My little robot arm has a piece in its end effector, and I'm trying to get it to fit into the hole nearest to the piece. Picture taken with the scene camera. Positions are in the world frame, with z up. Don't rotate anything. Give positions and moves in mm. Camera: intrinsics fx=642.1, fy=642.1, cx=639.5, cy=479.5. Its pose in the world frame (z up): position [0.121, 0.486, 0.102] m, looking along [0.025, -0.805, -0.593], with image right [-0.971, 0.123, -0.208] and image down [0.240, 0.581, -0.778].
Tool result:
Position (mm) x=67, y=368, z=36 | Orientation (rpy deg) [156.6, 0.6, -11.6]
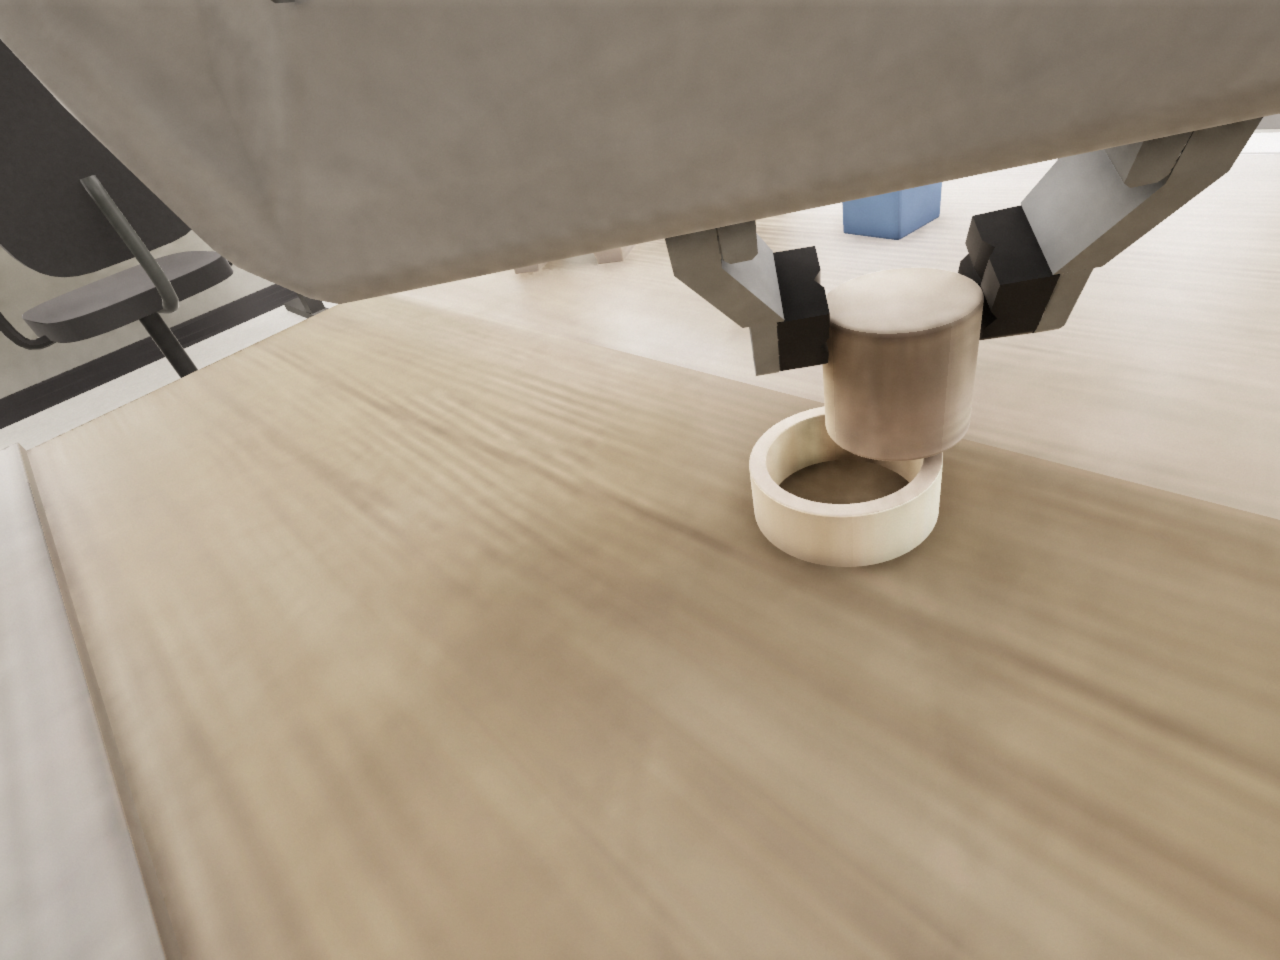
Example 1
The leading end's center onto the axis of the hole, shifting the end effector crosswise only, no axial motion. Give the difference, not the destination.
x=13, y=3, z=0

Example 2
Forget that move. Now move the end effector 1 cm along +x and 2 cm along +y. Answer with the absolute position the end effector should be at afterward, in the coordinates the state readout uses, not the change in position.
x=77, y=388, z=36
